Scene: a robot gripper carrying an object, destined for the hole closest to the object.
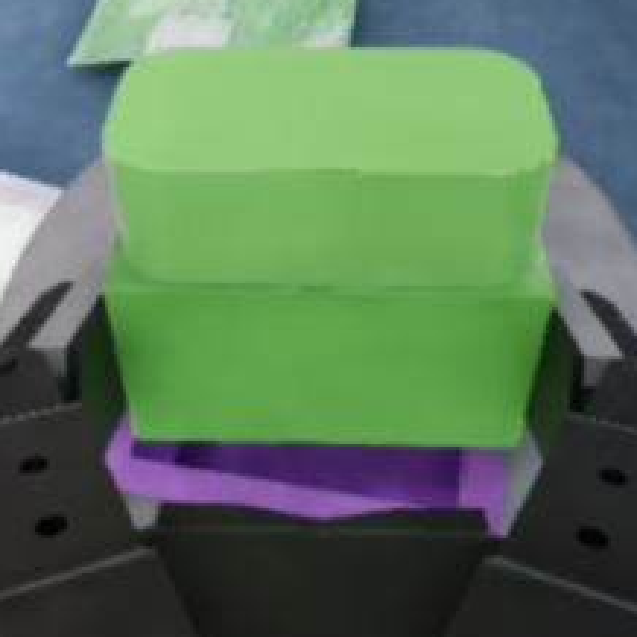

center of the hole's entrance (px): [321, 324]
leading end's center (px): [328, 296]
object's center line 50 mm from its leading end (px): [329, 88]
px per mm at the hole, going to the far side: 4.3
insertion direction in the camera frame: [0.06, 0.60, 0.80]
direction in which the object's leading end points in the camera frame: [0.00, 0.79, 0.61]
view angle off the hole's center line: 24.0°
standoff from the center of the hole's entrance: 21.7 mm
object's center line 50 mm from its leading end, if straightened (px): [310, 149]
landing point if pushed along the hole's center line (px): [333, 340]

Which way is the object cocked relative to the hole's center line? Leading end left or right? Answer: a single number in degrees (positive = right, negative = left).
-5.0

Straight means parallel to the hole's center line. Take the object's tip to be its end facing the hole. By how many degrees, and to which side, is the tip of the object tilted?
5.0° to the left

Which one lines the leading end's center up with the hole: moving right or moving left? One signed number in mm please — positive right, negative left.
-2.2

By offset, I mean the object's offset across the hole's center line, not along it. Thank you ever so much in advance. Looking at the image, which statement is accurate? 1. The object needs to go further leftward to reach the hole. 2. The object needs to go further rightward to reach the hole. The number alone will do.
1

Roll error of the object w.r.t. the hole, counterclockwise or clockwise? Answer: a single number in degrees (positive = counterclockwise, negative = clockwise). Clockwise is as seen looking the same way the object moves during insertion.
+8.9

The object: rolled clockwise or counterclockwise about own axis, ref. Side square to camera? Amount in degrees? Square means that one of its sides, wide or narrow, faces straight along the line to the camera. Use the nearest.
clockwise, 0.6°

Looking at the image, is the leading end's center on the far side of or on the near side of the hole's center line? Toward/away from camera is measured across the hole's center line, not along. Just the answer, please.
near side

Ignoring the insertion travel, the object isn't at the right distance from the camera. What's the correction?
Move it farther from the camera.

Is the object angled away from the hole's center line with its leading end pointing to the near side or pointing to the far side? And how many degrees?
near side, 14.8°

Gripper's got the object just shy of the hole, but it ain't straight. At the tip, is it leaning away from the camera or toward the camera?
Toward
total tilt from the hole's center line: 15.6°
